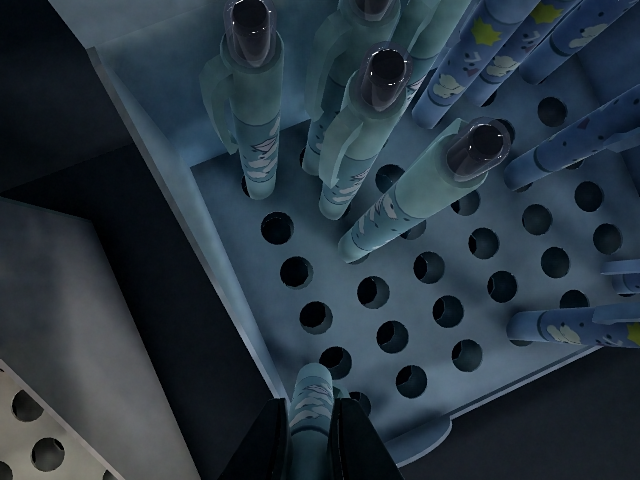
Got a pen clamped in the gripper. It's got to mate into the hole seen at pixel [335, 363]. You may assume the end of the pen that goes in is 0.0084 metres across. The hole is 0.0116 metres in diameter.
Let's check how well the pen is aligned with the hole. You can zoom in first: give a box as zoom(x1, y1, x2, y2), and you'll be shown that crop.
zoom(270, 310, 390, 430)
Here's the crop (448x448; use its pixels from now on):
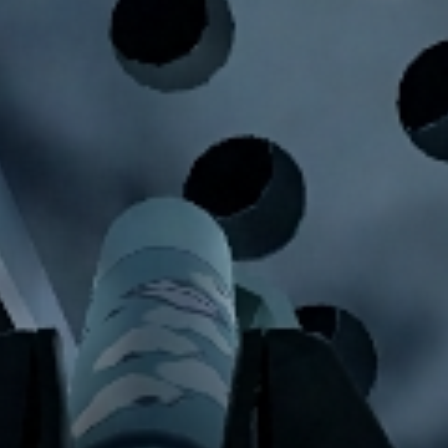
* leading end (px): [167, 238]
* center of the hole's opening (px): [244, 198]
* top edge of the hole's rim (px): [244, 135]
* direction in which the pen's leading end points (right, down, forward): [0.00, 0.07, 1.00]
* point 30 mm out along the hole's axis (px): [284, 268]
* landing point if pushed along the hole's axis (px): [166, 235]
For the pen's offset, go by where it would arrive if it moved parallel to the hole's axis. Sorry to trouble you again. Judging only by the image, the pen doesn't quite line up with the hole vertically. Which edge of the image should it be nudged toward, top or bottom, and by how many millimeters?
Top, 3.3 mm
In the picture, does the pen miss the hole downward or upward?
It misses downward in the picture.
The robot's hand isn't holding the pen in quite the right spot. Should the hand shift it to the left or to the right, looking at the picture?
It should shift it to the right.
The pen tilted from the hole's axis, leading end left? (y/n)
no
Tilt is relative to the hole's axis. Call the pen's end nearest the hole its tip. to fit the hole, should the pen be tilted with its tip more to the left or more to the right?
left
